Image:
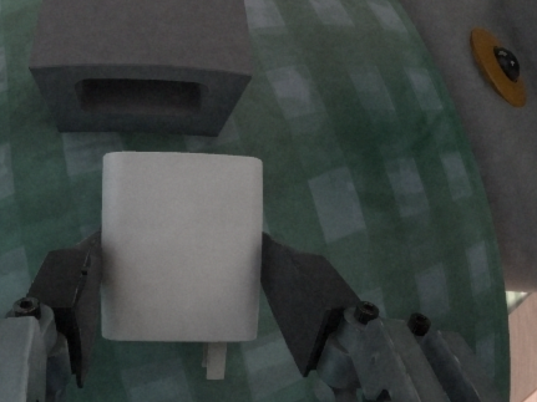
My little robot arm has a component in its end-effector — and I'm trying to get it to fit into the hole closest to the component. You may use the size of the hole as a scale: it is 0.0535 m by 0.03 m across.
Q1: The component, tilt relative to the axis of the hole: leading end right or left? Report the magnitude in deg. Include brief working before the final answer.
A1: Leading end at (181, 161)
50 mm back along its center line: (179, 305)
If it were straight, that would be at (179, 307)
The difference has a component of 0.6 px right
At about 2.93 px/mm, that's 0.6 / 2.93 = 0.2 mm
Its rear end leans asin(0.2 / 50) = 0° that way
So: 0°

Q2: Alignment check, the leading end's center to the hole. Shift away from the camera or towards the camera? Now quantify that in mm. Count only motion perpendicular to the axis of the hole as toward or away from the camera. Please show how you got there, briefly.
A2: Leading end at (181, 161), hole at (141, 98)
Gap along the axis ≈ 34.8 mm
Pushed straight in, it lands at (181, 78)
Its miss has a component of 20.3 px towards the camera
Scale that way ≈ 1.27 px/mm
Offset = 20.3 / 1.27 = 16.0 mm
So: Away, 16.0 mm

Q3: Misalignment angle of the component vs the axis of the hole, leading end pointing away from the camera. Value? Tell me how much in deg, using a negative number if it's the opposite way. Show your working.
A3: If it were straight, the component would be seen about 70° from end-on
It's seen about 77° from end-on
Its rear end leans 77 - 70 = 7° away from the camera, so its leading end points towards the camera
So: -7
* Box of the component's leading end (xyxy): [100, 151, 267, 173]
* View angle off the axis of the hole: 60°
